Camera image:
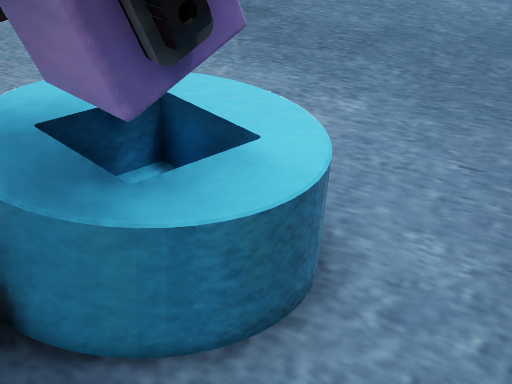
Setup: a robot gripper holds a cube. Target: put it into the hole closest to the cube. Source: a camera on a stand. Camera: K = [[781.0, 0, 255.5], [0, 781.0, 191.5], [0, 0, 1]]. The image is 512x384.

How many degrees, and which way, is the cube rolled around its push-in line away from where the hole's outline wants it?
2° clockwise.
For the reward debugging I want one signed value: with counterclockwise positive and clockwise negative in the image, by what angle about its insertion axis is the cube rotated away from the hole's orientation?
-2°
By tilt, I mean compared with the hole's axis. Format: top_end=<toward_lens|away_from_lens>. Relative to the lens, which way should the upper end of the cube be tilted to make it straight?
top_end=away_from_lens
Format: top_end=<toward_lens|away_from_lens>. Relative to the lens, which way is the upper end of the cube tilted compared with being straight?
top_end=toward_lens
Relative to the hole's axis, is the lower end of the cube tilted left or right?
Right
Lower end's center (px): [145, 56]
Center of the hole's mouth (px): [148, 131]
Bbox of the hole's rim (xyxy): [31, 89, 263, 184]
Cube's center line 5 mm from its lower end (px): [139, 43]
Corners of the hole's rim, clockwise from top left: [31, 124], [162, 89], [263, 137], [130, 184]
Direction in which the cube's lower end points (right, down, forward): [0.30, 0.69, 0.66]
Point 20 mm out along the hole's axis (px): [148, 76]
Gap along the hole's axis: 27.1 mm
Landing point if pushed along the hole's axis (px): [145, 131]
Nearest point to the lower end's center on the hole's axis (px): [148, 55]
